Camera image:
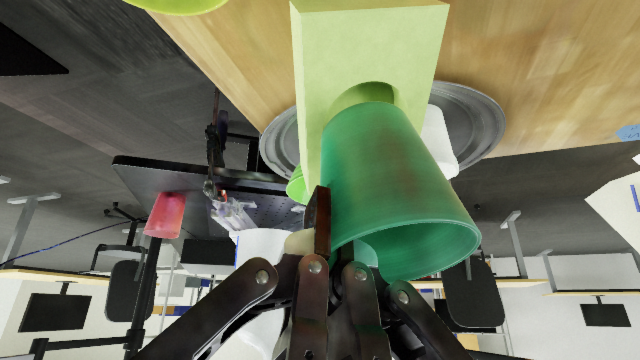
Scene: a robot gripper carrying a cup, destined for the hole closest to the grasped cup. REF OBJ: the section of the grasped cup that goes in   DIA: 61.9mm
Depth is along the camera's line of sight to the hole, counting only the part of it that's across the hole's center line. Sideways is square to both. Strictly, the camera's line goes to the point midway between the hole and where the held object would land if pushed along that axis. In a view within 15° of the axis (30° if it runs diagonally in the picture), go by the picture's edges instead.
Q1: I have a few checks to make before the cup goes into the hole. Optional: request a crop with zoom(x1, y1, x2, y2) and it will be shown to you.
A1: zoom(190, 30, 490, 330)
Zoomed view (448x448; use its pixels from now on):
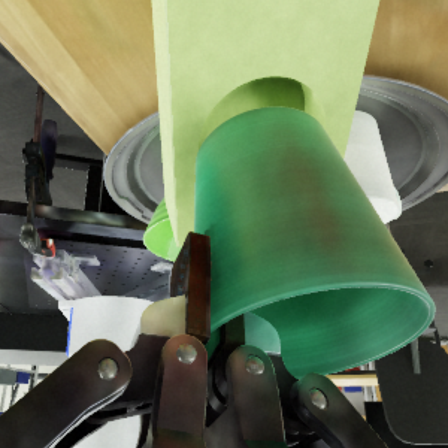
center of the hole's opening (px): (263, 141)
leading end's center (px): (260, 156)
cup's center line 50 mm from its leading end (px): (287, 256)
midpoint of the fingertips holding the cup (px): (204, 256)
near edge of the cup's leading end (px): (229, 115)
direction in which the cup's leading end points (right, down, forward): [-0.11, -0.80, 0.59]
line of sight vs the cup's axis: 47.2 degrees
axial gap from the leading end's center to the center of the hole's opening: 22.8 mm
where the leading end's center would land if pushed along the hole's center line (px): (245, 132)
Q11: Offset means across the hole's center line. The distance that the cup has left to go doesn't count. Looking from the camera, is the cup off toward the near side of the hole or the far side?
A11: Near side
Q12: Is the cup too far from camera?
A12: No
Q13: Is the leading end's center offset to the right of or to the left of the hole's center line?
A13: left
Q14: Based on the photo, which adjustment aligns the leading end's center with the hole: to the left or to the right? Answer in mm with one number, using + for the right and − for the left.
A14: 4.7
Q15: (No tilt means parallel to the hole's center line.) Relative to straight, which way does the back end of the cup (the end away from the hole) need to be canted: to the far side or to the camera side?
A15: Camera side
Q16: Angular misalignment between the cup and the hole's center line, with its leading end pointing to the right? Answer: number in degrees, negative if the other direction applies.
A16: 12.2
